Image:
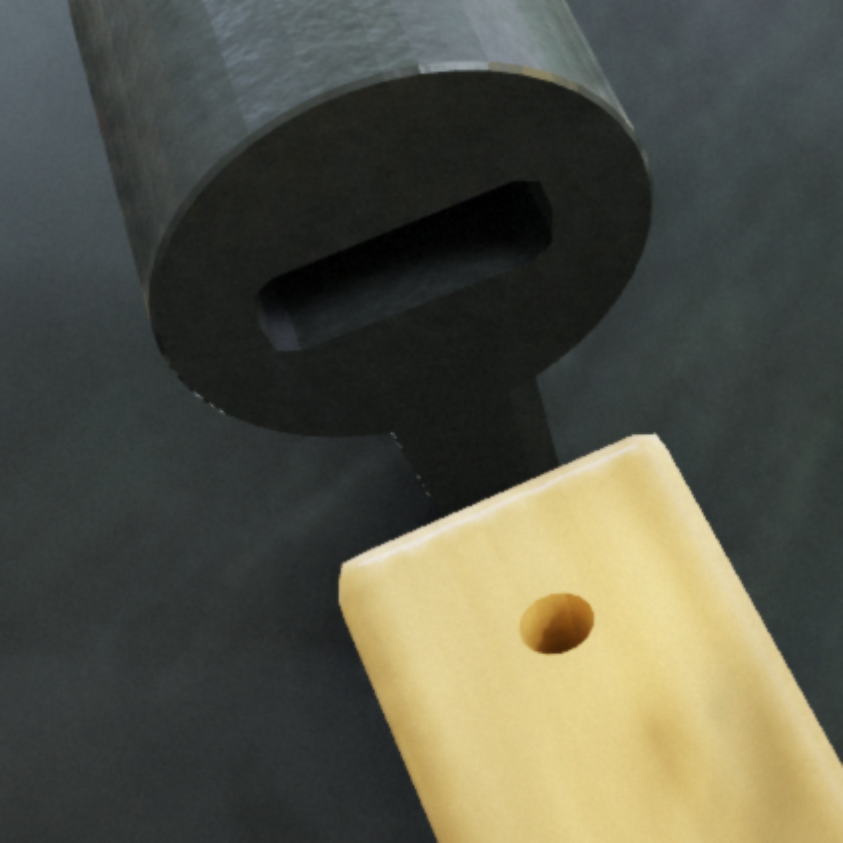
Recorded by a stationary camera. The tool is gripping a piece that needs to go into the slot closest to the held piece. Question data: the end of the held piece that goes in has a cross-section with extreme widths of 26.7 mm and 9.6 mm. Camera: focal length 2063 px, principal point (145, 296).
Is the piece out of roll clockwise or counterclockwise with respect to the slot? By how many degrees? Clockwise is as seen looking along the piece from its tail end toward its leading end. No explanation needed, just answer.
Clockwise, 2°
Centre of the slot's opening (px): (405, 269)
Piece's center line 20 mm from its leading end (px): (604, 739)
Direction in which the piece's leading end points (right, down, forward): [-0.26, -0.68, 0.69]
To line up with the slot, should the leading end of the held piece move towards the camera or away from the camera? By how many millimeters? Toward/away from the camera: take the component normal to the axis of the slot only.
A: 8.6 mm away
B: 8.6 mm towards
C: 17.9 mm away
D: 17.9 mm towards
A
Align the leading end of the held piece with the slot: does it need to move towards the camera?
No
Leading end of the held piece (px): (495, 517)
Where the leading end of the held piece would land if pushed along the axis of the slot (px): (376, 209)
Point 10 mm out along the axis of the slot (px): (436, 350)
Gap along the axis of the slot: 34.0 mm
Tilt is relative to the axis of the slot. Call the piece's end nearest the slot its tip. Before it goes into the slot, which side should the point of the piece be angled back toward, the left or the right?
It should be angled back toward the right.
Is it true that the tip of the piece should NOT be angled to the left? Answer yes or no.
yes
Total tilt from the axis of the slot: 4°
